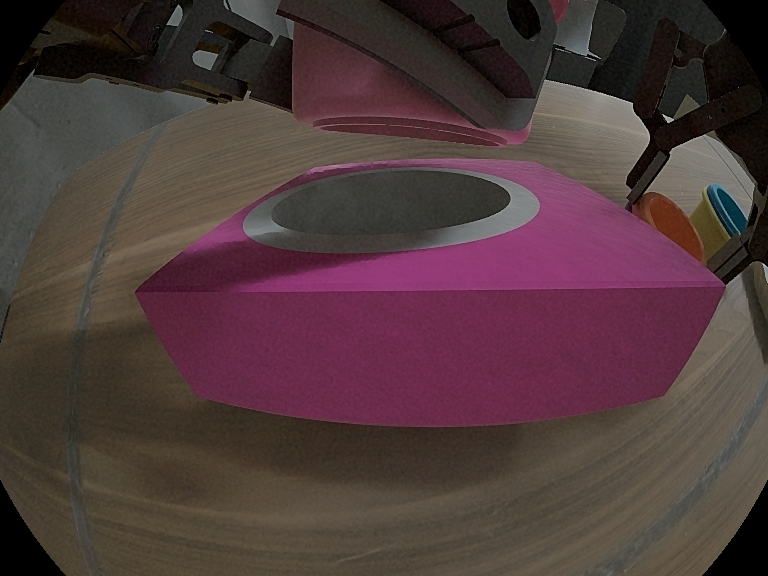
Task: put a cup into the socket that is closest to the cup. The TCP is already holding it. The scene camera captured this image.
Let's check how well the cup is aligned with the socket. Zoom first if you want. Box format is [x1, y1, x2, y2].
[180, 0, 640, 460]
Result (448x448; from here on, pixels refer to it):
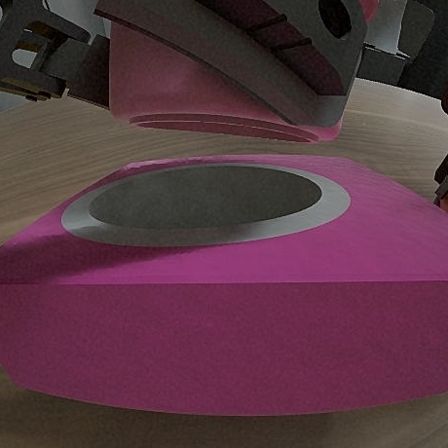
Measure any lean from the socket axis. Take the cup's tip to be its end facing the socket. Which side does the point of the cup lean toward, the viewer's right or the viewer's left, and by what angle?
The viewer's left, 9°
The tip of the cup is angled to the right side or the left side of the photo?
It is angled to the left side.
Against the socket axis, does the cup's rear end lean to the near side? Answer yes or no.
no
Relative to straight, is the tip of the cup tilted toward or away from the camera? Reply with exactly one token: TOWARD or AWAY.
TOWARD
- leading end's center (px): (223,130)
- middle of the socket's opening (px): (204,185)
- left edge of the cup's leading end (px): (125,126)
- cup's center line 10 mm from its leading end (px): (227,93)
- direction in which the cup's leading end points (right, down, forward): [-0.07, 0.89, 0.45]
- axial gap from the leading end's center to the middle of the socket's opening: 1.49 cm
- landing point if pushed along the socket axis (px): (226,184)
